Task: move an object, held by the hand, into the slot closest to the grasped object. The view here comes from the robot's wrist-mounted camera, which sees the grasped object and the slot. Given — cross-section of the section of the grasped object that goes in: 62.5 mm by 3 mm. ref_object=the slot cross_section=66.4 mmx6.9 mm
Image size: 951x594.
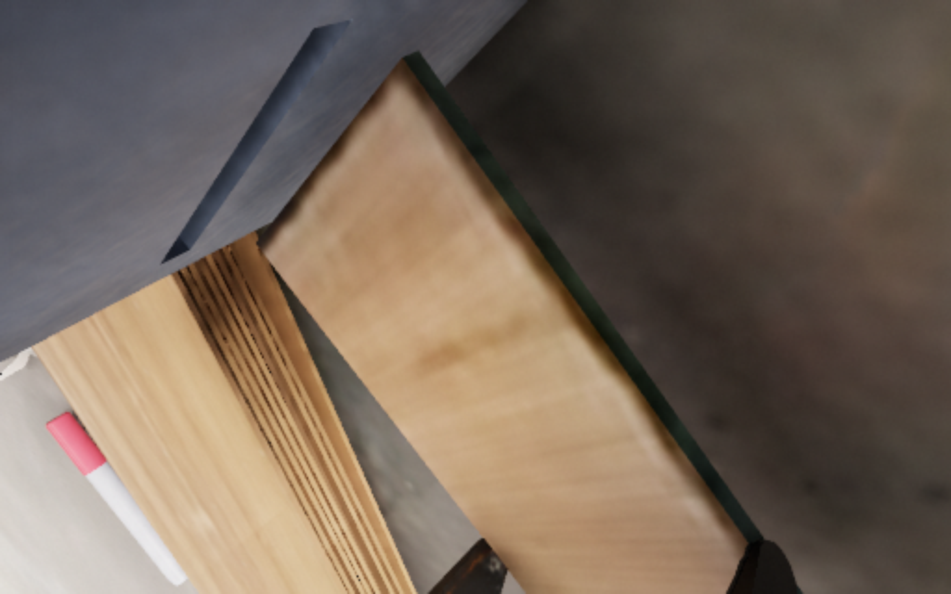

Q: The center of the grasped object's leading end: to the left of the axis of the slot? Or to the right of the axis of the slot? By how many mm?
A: Right, 10.0 mm
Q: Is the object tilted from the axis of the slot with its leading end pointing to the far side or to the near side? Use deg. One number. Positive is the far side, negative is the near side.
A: -0.9
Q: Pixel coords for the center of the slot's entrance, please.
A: (235, 168)
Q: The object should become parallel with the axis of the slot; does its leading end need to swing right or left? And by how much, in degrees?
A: Left, 0.7°
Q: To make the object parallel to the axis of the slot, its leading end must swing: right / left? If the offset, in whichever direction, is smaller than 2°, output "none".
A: none
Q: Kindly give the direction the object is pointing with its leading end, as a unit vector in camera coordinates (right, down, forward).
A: [-0.58, -0.80, -0.12]
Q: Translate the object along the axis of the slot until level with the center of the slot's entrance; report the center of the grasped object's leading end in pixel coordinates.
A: (288, 131)
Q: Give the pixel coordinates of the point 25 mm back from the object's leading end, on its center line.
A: (410, 295)
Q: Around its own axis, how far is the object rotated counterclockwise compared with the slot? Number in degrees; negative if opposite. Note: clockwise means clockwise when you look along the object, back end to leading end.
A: 8.1
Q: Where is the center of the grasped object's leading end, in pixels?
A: (317, 169)
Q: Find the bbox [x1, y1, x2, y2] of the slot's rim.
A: [159, 19, 352, 265]
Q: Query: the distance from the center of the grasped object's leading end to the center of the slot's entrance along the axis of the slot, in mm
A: 7.3 mm
